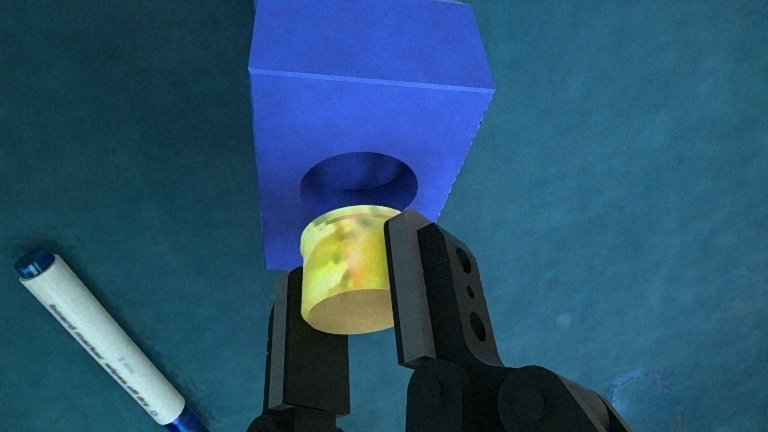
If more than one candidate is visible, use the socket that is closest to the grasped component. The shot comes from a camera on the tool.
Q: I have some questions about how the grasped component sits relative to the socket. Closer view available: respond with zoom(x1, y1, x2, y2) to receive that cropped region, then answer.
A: zoom(200, 110, 450, 360)
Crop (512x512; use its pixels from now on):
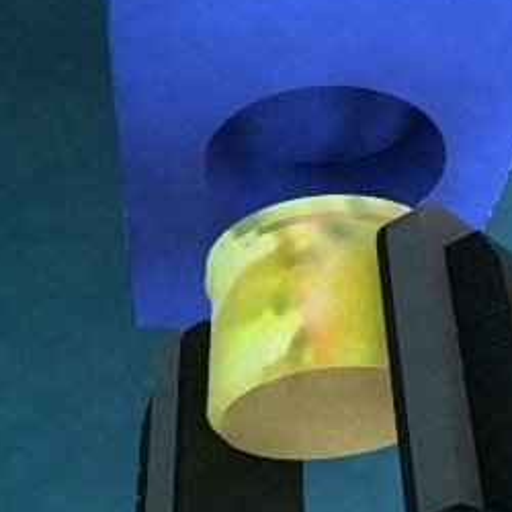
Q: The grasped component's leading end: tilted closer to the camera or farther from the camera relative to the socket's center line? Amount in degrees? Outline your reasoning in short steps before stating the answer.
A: If it were straight, the grasped component would be seen about 58° from end-on
It's seen about 58° from end-on
Its rear end leans 58 - 58 = 0°
=> 0 degrees
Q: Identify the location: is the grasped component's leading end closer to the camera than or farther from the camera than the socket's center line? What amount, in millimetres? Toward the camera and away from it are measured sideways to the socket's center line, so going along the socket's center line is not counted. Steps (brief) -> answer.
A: Leading end at (327, 262), socket at (325, 166)
Gap along the axis ≈ 13.8 mm
Pushed straight in, it lands at (323, 182)
Its miss has a component of 15.2 px farther from the camera
Scale that way ≈ 4.16 px/mm
Offset = 15.2 / 4.16 = 3.7 mm
=> Farther, 3.7 mm
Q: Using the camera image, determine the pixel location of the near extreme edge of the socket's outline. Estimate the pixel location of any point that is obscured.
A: (322, 84)
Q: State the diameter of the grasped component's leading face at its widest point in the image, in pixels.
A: 239 px
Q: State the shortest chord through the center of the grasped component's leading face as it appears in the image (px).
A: 127 px
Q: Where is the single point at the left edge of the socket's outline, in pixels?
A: (202, 172)
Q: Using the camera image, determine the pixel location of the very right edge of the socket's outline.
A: (447, 161)
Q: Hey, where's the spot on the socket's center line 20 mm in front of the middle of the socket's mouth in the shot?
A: (331, 287)
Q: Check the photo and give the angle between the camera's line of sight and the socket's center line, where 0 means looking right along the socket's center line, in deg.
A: 53 degrees
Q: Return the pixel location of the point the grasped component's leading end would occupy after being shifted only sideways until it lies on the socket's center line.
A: (329, 248)
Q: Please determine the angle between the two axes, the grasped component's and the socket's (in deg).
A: 1 degree
